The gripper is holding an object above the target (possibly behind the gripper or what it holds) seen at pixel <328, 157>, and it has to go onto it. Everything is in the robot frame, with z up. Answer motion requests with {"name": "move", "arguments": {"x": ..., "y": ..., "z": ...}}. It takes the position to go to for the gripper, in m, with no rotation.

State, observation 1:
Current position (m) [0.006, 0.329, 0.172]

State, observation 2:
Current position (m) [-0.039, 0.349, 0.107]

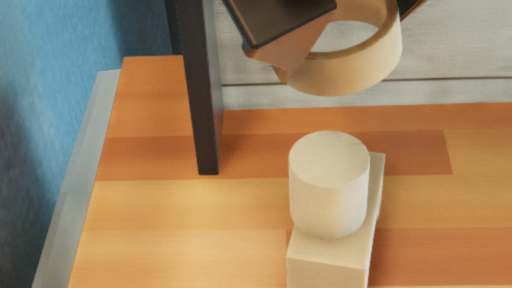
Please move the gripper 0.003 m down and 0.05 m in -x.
{"name": "move", "arguments": {"x": -0.089, "y": 0.349, "z": 0.104}}
